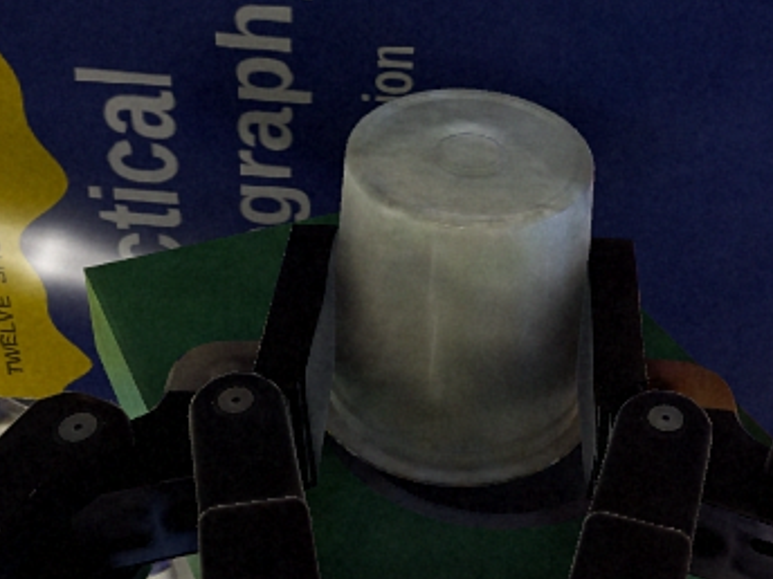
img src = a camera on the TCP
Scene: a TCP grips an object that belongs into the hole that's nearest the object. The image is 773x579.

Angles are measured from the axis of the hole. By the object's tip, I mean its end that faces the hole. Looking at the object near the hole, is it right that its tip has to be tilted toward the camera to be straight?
Yes
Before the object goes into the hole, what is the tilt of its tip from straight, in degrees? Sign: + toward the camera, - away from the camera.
-3°
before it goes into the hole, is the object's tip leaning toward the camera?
no
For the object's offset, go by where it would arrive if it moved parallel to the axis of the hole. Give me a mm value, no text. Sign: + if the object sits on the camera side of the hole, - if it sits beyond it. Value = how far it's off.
-4.0
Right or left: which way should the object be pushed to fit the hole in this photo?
It should be pushed to the right.
